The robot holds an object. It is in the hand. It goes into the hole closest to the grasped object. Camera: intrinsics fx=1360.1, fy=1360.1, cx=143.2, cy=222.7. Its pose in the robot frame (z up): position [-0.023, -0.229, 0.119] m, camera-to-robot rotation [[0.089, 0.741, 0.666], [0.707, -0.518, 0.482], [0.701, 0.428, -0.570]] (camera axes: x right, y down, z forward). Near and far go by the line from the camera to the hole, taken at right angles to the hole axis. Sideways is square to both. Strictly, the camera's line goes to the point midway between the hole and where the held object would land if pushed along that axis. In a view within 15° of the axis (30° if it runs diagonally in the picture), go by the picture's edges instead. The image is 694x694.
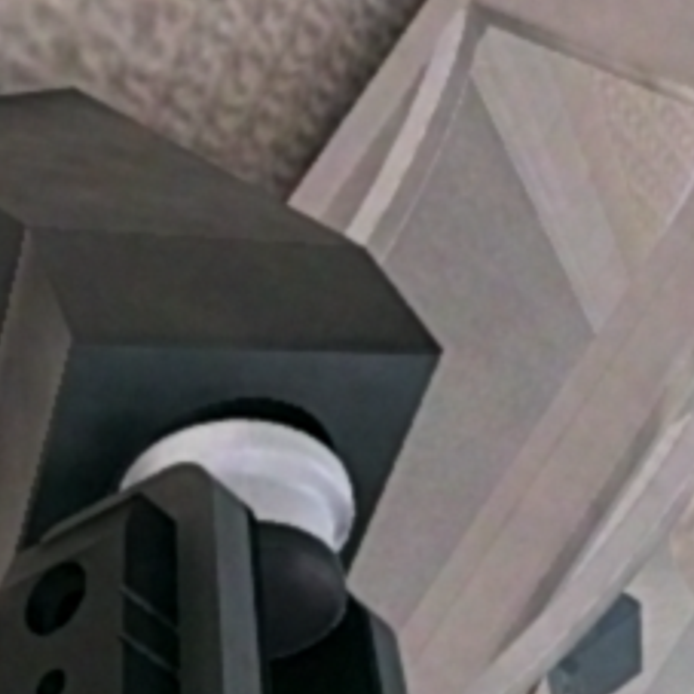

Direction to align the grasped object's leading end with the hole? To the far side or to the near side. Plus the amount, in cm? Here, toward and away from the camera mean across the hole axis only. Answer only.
far side, 0.4 cm
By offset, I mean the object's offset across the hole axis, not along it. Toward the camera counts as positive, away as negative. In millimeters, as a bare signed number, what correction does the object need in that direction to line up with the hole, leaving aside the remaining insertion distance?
-4
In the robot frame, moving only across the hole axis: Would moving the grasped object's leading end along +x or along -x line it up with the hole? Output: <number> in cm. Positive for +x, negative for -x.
+0.4
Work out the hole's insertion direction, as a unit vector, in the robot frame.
[0.12, 0.46, -0.88]
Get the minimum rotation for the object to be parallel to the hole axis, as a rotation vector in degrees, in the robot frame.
[-16, -3, -4]
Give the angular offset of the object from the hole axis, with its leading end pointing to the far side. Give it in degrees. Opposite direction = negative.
-1
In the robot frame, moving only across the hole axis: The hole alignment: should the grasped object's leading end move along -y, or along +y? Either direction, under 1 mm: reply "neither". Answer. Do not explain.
neither
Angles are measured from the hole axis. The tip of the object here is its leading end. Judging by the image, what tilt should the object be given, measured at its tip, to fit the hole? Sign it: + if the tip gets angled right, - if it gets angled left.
-17°
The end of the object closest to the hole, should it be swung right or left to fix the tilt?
It should be swung left.
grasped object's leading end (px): [233, 493]
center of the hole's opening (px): [221, 494]
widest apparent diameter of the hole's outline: 247 px
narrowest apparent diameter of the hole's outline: 168 px
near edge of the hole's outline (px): [182, 414]
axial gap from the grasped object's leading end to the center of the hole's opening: 0.4 cm
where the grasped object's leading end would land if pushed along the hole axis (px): [219, 464]
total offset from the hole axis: 0.4 cm
